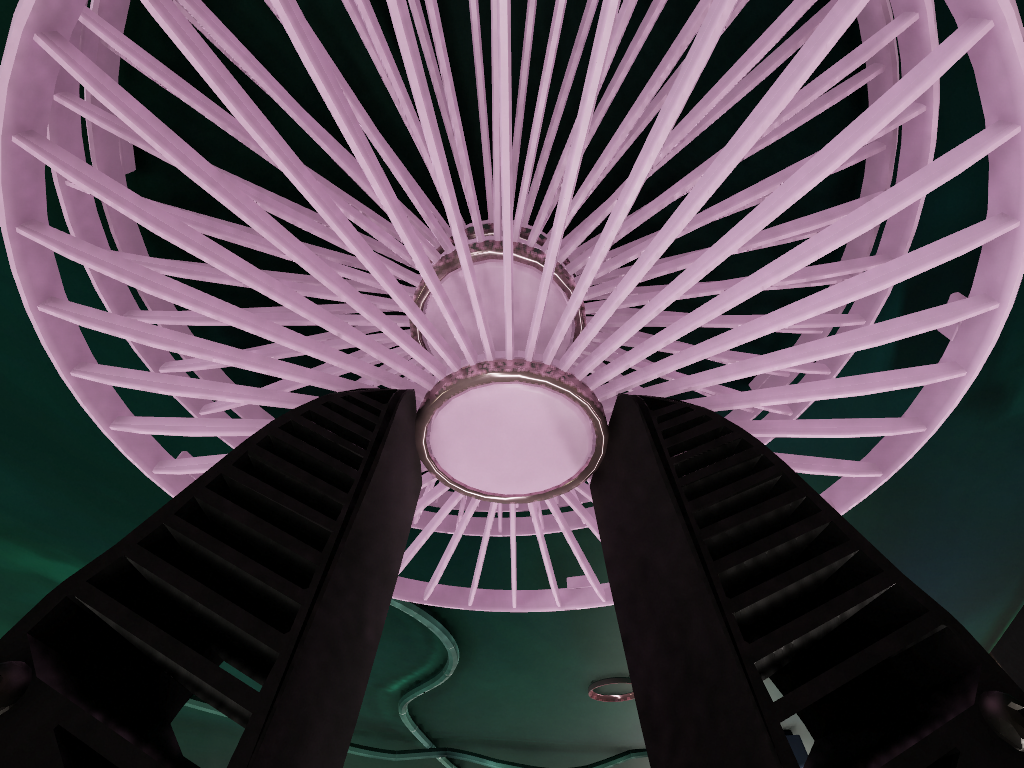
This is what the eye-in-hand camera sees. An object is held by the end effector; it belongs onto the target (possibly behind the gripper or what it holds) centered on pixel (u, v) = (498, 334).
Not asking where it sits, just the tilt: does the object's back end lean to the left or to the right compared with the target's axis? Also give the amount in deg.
left, 1.4°

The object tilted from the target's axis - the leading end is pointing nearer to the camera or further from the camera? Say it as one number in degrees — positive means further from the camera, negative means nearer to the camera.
-1.3

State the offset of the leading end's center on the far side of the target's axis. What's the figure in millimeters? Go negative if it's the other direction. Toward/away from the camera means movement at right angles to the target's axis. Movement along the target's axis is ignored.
10

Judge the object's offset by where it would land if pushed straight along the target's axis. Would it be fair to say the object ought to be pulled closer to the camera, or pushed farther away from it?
pulled

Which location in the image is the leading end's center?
(512, 397)

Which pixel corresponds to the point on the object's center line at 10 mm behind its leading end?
(511, 438)

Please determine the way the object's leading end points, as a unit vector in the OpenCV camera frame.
[0.01, -0.64, 0.76]

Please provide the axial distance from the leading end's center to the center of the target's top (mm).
5 mm

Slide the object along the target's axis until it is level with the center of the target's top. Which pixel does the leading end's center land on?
(511, 379)
